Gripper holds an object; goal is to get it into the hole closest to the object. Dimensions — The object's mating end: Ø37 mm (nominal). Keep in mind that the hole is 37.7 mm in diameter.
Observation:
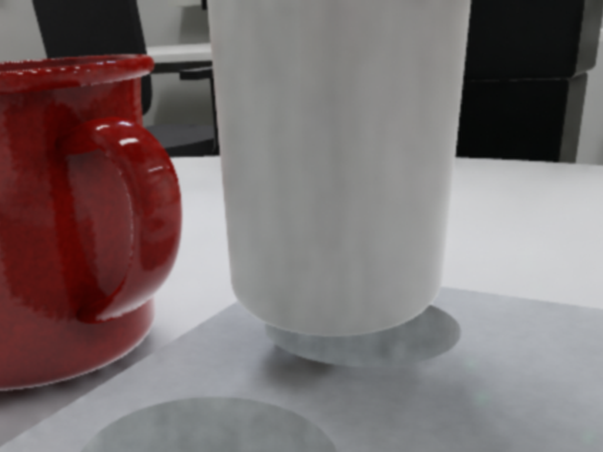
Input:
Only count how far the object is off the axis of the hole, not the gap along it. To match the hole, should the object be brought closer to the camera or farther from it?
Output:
Farther
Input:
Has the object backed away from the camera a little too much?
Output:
No
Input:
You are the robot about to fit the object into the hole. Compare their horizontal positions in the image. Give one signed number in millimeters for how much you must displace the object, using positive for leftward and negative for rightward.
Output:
-5.1 mm
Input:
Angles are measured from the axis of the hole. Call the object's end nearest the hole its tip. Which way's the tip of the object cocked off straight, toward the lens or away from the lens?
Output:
Away
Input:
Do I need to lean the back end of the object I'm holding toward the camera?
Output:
No.
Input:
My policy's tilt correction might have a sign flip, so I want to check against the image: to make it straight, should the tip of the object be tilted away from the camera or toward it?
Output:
The tip should be tilted toward the camera.
